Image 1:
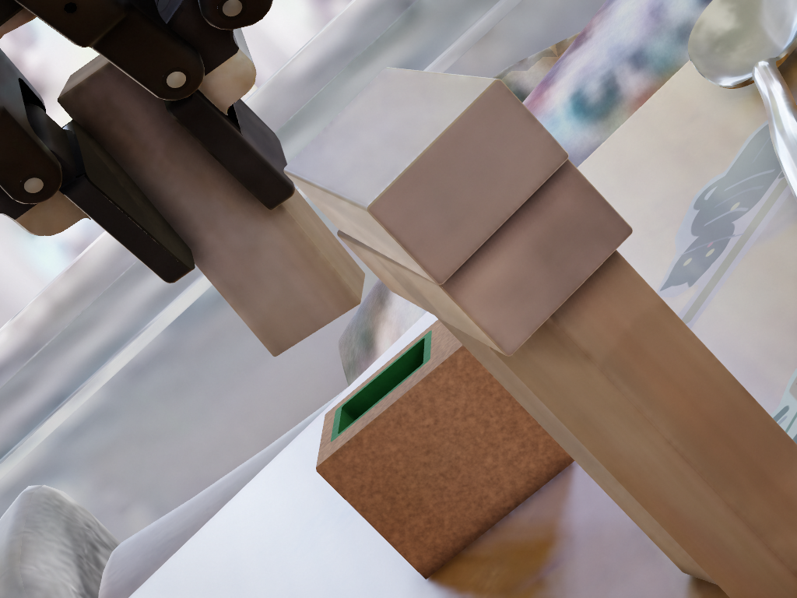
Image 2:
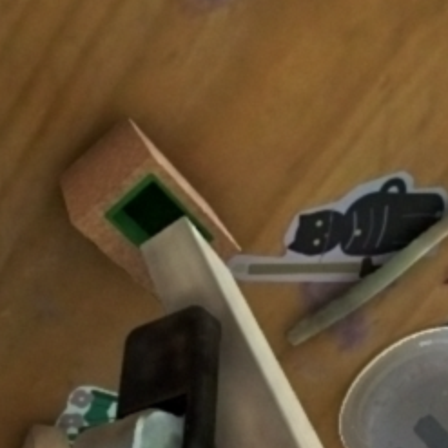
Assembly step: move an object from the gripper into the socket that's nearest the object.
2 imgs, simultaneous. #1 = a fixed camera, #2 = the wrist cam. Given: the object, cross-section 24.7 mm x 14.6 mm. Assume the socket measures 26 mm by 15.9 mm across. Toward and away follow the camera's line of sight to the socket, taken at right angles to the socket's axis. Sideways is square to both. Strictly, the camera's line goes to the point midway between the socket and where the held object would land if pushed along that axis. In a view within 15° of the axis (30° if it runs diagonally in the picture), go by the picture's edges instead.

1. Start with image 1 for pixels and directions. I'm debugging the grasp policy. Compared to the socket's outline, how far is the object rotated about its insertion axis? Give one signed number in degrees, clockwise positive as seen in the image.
5.3°
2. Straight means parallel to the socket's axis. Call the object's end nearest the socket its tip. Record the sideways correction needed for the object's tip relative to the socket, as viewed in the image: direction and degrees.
Right, 4.7°
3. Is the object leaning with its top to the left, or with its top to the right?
Top to the right
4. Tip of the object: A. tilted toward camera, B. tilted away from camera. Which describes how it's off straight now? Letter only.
B
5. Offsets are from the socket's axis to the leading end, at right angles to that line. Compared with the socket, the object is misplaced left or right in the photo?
Right
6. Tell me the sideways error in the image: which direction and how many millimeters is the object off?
Right, 1 mm
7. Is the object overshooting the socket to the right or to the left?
right
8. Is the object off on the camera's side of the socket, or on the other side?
the other side
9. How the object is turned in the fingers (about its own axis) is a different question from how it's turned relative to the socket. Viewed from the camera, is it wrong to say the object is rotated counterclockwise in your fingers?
Yes
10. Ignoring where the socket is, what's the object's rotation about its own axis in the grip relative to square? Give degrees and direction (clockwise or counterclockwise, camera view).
5.7° clockwise
